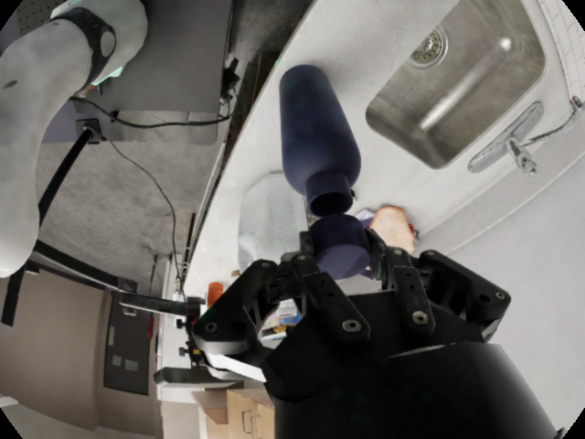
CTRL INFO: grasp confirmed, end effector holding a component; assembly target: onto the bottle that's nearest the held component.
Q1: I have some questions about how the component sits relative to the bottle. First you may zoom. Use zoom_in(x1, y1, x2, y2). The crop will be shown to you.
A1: zoom_in(280, 180, 420, 320)
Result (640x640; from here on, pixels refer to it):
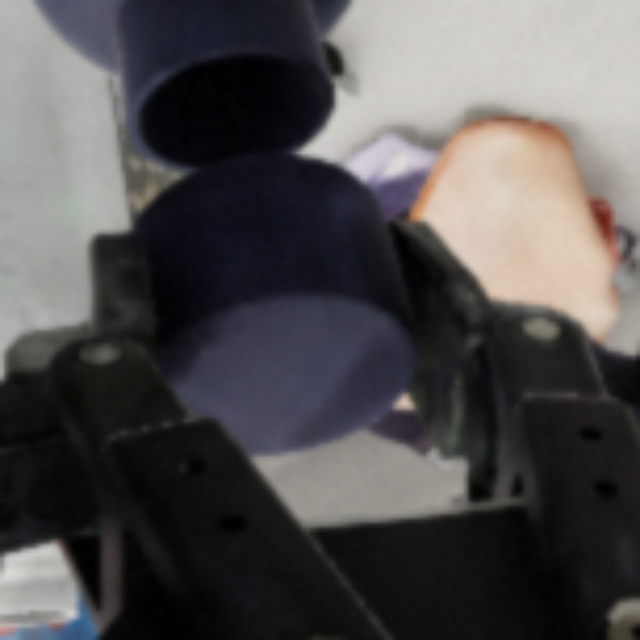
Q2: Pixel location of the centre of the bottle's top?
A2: (231, 115)
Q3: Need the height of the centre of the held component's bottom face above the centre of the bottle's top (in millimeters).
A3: 24.9 mm
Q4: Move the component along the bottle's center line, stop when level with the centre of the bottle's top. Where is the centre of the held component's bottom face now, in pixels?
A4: (233, 121)
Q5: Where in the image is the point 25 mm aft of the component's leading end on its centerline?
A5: (278, 373)
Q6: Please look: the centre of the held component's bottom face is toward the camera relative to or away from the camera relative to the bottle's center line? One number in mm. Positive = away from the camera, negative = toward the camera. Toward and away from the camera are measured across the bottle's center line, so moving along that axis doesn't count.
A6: 1.6
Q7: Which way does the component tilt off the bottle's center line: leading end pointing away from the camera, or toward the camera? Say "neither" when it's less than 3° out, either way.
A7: Away
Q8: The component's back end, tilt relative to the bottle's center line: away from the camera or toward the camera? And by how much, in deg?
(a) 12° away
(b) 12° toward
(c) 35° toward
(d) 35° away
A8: b
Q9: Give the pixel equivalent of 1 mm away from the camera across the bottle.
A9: 3.4
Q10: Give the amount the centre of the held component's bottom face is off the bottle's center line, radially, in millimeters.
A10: 1.6 mm
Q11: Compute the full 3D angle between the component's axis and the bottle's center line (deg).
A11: 12°
